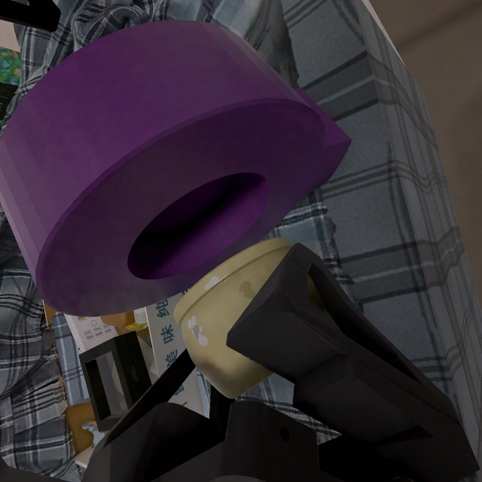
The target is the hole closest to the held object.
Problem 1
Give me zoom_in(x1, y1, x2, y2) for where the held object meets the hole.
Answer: zoom_in(50, 70, 350, 370)
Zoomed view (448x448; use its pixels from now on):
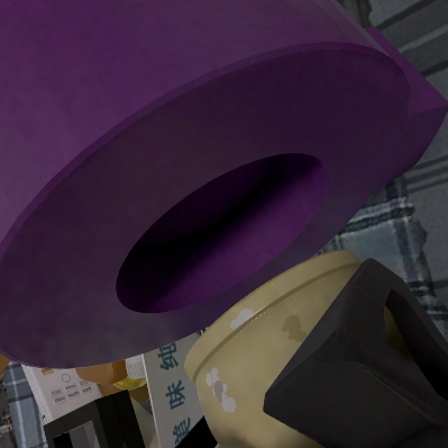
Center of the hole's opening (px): [231, 241]
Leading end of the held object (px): [273, 312]
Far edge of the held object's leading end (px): [284, 329]
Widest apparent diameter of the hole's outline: 246 px
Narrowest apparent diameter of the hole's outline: 101 px
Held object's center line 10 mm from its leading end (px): [288, 335]
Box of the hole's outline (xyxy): [116, 153, 329, 312]
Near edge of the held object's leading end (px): [255, 287]
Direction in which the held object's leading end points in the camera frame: [-0.55, -0.77, 0.32]
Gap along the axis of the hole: 23 mm
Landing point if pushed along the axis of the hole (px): [239, 262]
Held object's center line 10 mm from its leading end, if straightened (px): [288, 336]
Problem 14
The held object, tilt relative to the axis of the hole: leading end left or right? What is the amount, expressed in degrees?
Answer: 0.2° left
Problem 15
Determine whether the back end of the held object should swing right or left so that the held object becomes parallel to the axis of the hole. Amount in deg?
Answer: 0.2° left
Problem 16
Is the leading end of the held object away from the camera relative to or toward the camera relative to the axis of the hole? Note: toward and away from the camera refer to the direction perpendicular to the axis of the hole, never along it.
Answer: Away
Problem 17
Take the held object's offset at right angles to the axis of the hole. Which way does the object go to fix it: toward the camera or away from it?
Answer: Toward the camera, 20 mm.
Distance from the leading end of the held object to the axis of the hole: 20 mm
